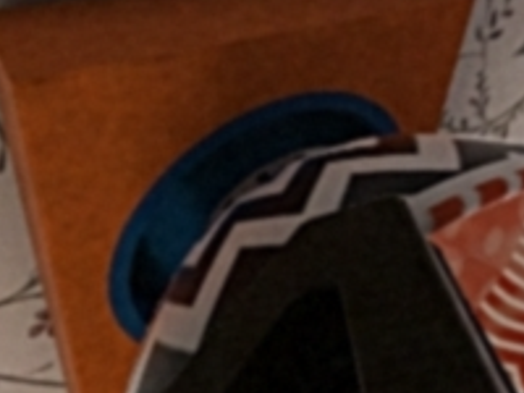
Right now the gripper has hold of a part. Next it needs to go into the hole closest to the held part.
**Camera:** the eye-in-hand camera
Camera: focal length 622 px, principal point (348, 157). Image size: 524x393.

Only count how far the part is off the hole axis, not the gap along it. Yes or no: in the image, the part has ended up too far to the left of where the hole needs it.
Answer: No
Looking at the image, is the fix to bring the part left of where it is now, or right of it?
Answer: The fix is to bring it left.
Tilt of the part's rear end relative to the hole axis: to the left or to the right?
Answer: Left
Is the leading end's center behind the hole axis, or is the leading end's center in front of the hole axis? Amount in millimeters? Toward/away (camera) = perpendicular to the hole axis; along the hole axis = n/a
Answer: In front, 3.8 mm
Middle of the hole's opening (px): (275, 234)
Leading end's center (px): (290, 225)
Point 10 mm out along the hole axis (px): (296, 260)
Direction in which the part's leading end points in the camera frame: [-0.53, -0.61, 0.59]
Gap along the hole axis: 3.4 mm
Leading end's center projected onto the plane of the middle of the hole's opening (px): (283, 216)
